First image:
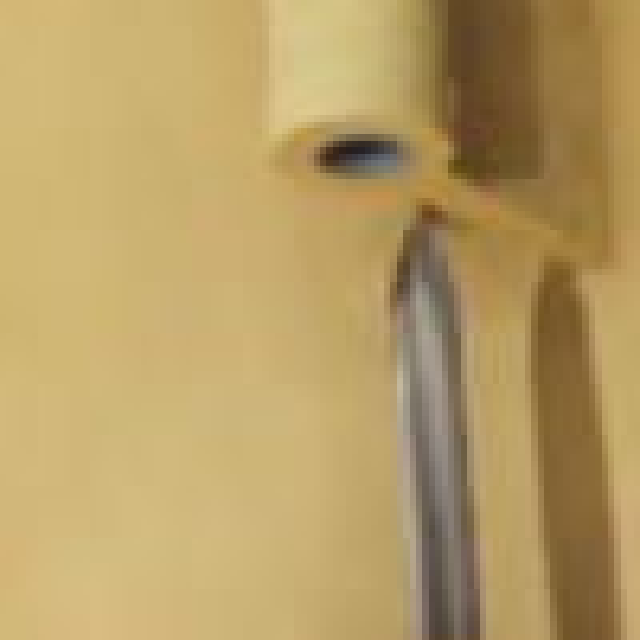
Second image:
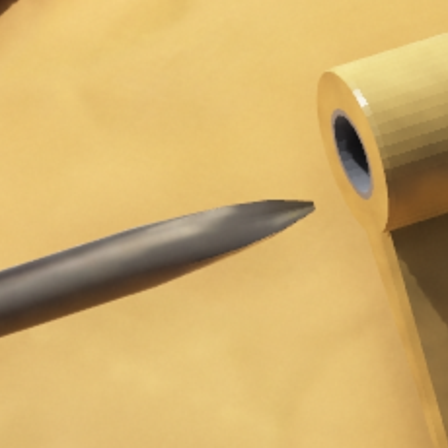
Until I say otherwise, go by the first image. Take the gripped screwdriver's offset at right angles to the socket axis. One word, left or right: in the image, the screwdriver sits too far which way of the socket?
right
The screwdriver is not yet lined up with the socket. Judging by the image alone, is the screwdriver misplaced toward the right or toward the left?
Toward the right
